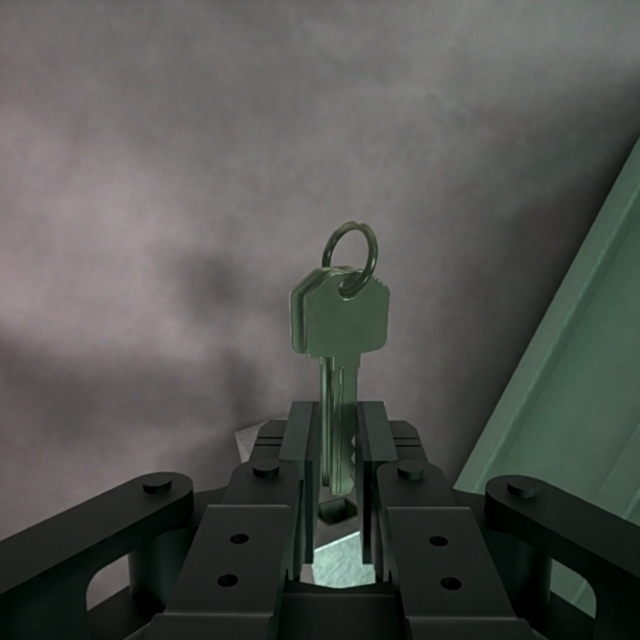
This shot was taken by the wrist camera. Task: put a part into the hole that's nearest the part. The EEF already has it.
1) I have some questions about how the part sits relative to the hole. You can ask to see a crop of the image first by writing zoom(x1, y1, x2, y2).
zoom(250, 390, 420, 560)
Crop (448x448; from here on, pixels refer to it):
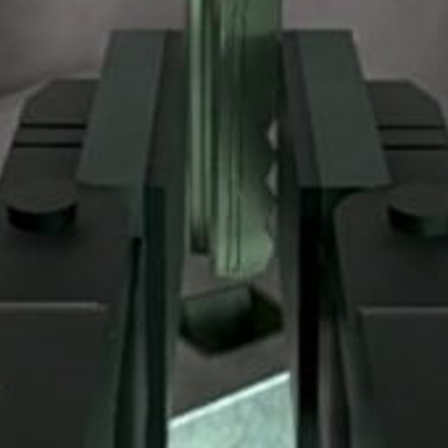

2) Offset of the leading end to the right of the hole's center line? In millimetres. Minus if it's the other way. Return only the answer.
1.0

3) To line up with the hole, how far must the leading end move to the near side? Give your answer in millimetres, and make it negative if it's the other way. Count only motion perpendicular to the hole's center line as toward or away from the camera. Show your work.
Leading end at (226, 264), hole at (225, 318)
Gap along the axis ≈ 4.5 mm
Pushed straight in, it lands at (232, 302)
Its miss has a component of 14.5 px to the far side
Scale that way ≈ 6.49 px/mm
Offset = 14.5 / 6.49 = 2.2 mm
=> 2.2

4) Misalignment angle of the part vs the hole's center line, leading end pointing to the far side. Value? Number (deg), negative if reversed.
1
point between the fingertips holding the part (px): (231, 158)
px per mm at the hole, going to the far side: 6.6
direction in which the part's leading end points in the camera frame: [0.00, 0.92, 0.38]
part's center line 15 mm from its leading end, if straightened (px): (204, 134)
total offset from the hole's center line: 2.4 mm
